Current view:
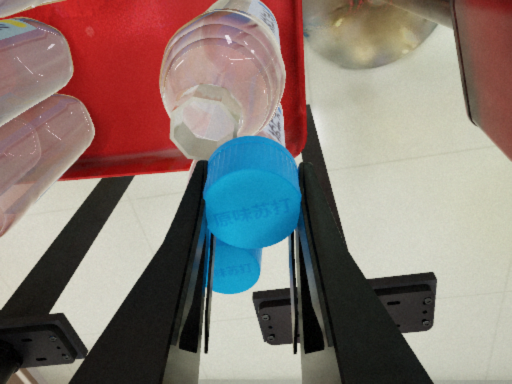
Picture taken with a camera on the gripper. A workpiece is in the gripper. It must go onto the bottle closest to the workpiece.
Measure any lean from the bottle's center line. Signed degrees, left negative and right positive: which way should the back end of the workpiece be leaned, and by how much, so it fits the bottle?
-3.6°
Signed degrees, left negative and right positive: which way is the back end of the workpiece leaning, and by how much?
+3.6°
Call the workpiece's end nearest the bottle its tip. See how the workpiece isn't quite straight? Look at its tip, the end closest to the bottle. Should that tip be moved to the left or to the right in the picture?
Right
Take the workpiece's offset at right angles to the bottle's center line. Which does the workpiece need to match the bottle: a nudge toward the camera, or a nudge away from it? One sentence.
It needs a nudge toward the camera.
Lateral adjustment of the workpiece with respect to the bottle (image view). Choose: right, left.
Left
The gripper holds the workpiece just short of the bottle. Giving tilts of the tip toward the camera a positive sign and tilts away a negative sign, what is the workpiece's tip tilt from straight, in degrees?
+1.8°
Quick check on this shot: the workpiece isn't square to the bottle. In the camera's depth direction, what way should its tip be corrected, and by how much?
Away from the camera, 1.8°
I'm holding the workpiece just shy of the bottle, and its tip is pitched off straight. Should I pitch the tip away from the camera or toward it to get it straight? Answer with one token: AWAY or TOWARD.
AWAY
